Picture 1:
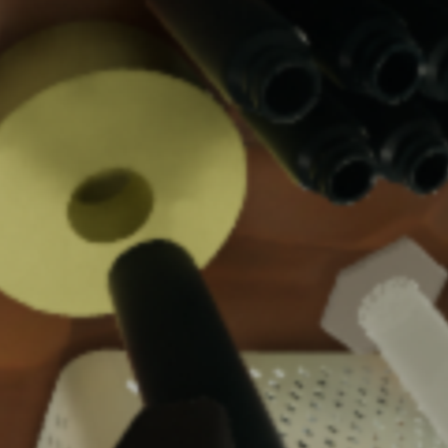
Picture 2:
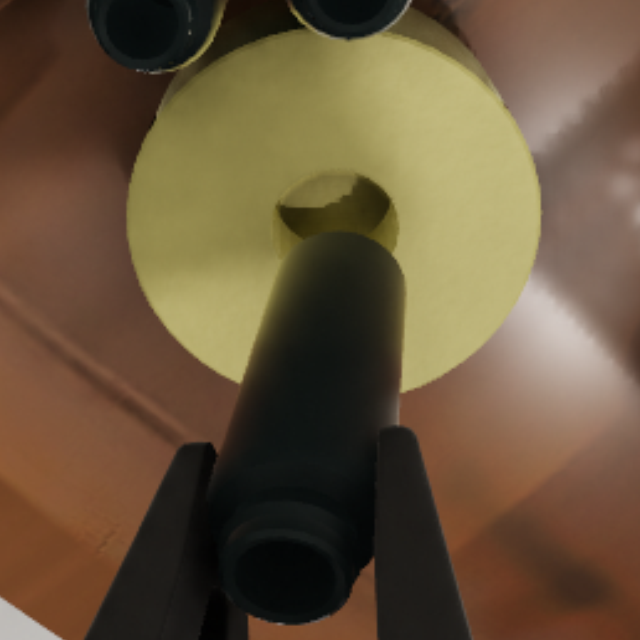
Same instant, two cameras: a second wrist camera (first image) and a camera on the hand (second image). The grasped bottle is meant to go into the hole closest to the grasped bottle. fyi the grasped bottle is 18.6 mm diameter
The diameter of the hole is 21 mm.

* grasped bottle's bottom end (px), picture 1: (151, 275)
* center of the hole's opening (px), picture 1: (111, 207)
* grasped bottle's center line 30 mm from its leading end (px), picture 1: (190, 376)
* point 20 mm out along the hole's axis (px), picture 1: (133, 260)
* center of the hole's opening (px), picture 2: (334, 229)
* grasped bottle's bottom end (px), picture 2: (340, 288)
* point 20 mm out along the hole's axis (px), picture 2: (337, 280)
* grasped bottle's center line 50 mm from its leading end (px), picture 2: (301, 497)
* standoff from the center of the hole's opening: 26.7 mm
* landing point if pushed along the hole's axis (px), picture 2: (336, 218)
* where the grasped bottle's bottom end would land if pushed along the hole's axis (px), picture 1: (118, 203)
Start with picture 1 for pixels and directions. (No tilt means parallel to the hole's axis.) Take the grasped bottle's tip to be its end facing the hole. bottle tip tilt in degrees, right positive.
2
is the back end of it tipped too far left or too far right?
left
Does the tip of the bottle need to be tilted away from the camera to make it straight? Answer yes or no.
no
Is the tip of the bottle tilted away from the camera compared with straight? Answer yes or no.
yes
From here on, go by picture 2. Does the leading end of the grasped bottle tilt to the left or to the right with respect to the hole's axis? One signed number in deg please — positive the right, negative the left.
6
